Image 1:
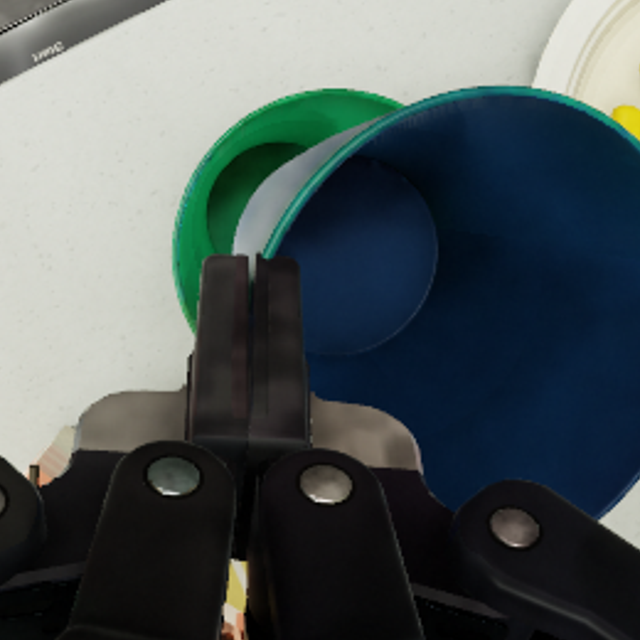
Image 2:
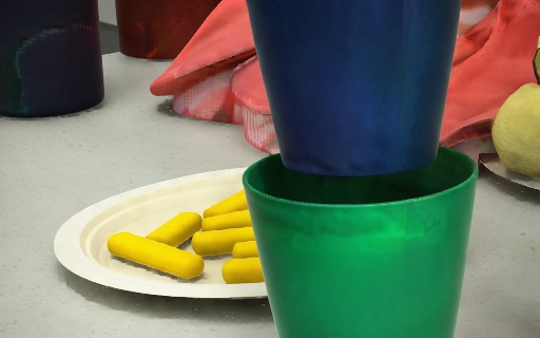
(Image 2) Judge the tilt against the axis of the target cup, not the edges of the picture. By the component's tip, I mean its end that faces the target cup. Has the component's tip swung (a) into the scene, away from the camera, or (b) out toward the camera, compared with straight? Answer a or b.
b
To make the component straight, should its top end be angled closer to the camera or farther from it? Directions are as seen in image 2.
It should be angled closer to the camera.
